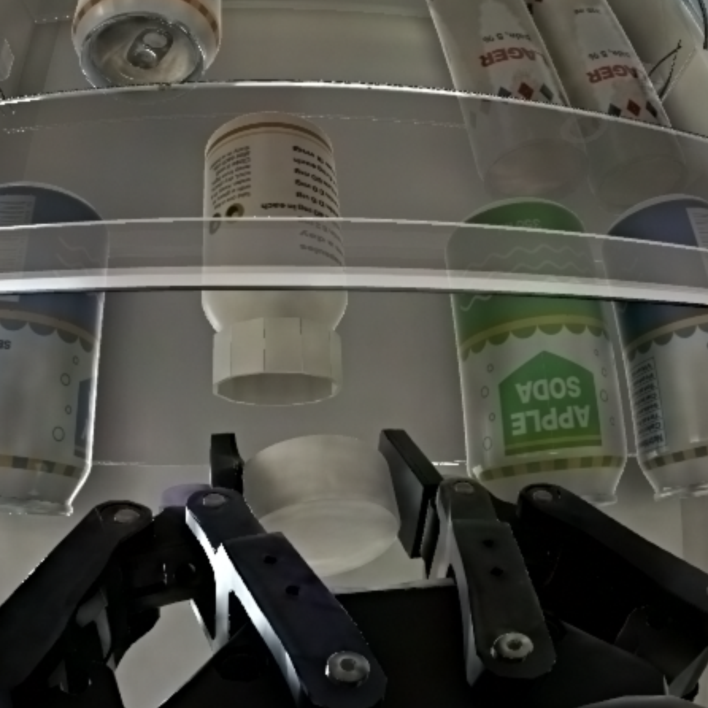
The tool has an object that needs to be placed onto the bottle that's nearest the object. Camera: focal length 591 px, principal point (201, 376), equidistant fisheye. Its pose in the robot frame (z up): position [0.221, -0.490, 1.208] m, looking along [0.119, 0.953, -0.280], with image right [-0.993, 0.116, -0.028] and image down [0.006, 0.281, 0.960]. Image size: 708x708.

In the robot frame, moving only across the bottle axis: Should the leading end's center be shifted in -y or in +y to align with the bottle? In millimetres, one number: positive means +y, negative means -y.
1.2

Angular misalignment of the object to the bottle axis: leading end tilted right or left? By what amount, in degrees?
Left, 6°

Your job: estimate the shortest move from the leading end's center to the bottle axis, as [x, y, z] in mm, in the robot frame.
[9.5, 1.2, 0.0]

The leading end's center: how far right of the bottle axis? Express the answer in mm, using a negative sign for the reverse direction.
9.5

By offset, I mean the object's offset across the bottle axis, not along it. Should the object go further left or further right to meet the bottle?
left

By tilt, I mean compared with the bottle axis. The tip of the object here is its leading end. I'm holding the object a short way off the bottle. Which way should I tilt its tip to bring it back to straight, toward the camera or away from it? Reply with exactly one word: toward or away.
toward

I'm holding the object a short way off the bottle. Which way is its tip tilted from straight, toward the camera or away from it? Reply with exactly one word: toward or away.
away

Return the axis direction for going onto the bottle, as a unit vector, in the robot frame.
[0.00, 0.00, -1.00]

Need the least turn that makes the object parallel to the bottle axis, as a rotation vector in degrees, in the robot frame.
[-29, 5, 0]
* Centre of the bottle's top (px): (276, 390)
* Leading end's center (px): (310, 484)
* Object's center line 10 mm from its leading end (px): (315, 515)
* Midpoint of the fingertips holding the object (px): (304, 462)
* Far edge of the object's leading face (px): (313, 525)
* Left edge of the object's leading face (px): (231, 491)
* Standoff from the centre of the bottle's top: 27.4 mm
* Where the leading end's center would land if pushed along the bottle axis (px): (309, 389)
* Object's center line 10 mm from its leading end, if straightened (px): (310, 520)
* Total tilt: 30°
